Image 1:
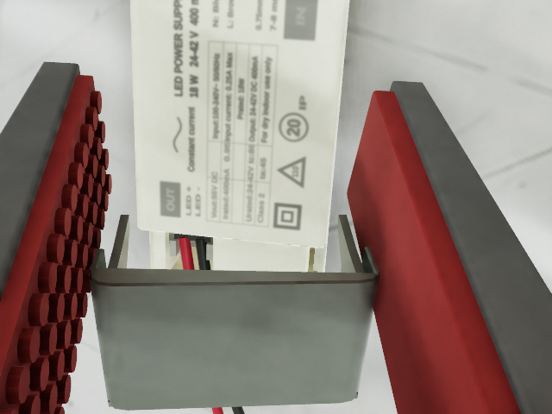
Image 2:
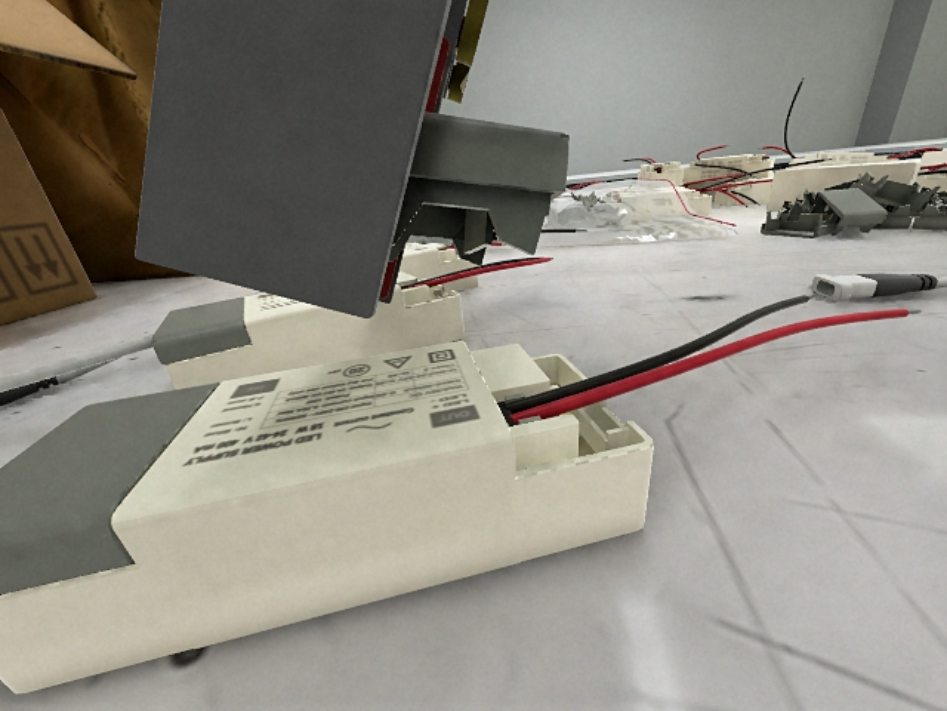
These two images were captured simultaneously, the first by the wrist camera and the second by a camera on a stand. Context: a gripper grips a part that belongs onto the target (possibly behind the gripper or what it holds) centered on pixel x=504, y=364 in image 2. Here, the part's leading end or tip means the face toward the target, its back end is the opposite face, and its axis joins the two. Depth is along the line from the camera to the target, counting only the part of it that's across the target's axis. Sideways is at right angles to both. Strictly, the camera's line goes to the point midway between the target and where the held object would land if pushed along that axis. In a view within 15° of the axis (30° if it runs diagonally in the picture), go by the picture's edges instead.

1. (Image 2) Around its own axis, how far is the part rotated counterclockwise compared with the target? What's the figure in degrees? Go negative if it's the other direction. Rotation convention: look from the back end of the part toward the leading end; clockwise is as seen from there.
-1
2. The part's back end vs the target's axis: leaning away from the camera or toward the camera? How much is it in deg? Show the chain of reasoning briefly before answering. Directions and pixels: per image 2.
If it were straight, the part would be seen about 80° from end-on
It's seen about 94° from end-on
Its back end leans 94 - 80 = 14° away from the camera, so its leading end points toward the camera
Answer: away, 14 deg
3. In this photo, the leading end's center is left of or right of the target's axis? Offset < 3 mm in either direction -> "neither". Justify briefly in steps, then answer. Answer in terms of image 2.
Leading end at x=443, y=261, target at x=504, y=364
Gap along the axis ≈ 23.1 mm
Pushed straight on, it lands at x=457, y=374
Its miss has a component of 47.6 px left
Scale that way ≈ 4.79 px/mm
Offset = 47.6 / 4.79 = 9.9 mm
Answer: left
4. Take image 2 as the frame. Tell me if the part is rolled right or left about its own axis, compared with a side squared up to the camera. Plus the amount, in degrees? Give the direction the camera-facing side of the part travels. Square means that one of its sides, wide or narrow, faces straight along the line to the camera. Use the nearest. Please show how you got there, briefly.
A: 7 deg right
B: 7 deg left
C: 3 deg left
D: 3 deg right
Across its leading end, its midline runs from x=381, y=257 to x=501, y=265
Square to the camera, that would run from x=382, y=257 to x=503, y=265
So it's rolled about 7° right
Answer: A
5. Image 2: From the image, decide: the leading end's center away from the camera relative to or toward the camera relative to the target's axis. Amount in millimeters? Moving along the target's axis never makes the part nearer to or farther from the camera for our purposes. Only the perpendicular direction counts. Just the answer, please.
toward, 2.7 mm
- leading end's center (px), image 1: x=234, y=269
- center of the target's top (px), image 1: x=258, y=265
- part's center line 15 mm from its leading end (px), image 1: x=237, y=332
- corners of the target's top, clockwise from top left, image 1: x=212, y=233, x=307, y=242, x=304, y=297, x=212, y=288
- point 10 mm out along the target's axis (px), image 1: x=250, y=287
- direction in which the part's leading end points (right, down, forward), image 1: [-0.08, -0.53, 0.85]
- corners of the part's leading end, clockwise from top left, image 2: x=377, y=247, x=535, y=259, x=480, y=269, x=383, y=262
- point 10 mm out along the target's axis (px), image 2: x=501, y=319
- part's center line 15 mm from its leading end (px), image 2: x=447, y=173
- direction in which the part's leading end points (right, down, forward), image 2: [-0.06, 0.98, 0.17]
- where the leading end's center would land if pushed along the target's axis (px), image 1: x=257, y=220
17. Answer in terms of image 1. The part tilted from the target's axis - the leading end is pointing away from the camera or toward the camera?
toward
